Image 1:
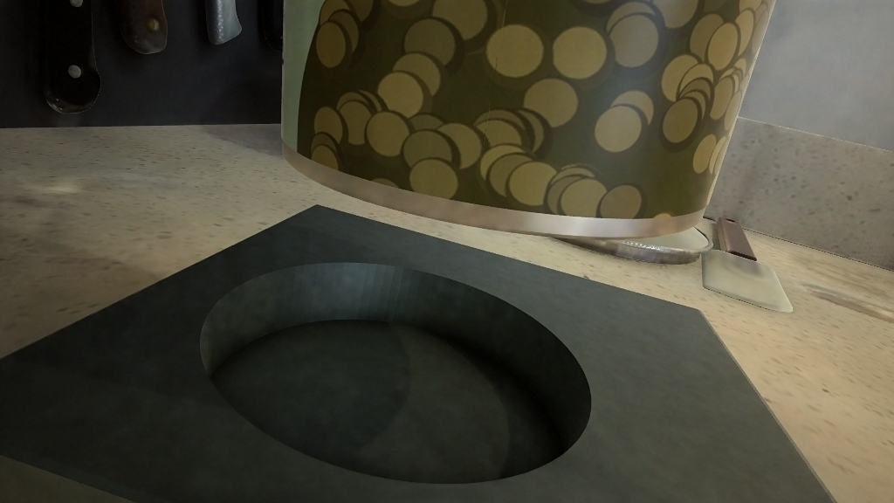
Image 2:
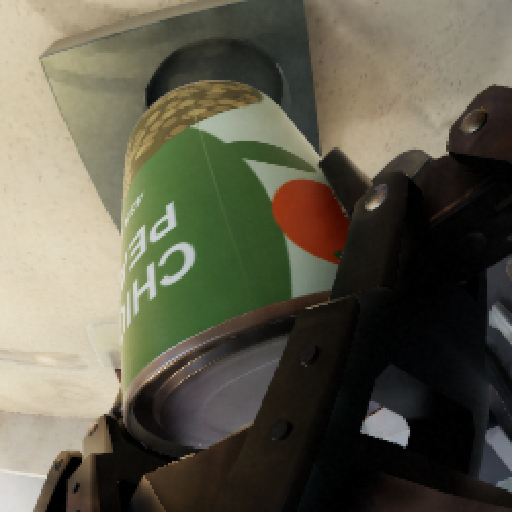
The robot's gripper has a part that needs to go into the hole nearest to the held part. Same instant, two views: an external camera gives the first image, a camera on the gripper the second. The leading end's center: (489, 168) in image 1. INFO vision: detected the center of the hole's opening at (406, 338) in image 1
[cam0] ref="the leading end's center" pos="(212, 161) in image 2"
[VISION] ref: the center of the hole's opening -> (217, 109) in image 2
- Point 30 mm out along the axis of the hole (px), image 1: (438, 197)
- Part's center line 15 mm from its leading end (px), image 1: (503, 85)
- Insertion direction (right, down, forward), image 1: [-0.22, 0.92, 0.32]
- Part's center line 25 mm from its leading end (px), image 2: (222, 193)
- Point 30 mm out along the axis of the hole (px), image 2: (224, 139)
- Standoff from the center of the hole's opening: 37 mm
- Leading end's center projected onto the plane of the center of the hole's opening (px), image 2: (206, 122)
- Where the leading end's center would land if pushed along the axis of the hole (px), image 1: (446, 337)
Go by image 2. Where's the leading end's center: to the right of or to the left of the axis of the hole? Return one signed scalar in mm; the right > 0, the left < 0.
-7
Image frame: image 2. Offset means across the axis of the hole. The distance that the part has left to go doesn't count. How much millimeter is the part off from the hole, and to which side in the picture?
7 mm to the left
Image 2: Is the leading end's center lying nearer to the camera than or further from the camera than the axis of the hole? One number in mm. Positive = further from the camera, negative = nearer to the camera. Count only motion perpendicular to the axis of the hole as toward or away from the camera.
6
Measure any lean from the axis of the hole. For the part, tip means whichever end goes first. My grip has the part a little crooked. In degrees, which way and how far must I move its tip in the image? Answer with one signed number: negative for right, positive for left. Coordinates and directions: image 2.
-4°
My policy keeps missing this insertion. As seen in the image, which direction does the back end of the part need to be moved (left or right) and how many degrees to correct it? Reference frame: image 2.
Left, 4 degrees
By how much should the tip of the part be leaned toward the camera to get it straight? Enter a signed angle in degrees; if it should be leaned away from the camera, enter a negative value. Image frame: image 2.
3°
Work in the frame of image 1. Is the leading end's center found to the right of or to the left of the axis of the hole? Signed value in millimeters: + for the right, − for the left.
8
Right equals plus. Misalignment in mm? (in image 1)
8 mm
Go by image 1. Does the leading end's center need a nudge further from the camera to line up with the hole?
No
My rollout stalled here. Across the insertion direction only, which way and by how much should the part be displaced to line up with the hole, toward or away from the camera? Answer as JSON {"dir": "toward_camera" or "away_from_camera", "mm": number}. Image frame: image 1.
{"dir": "toward_camera", "mm": 5}
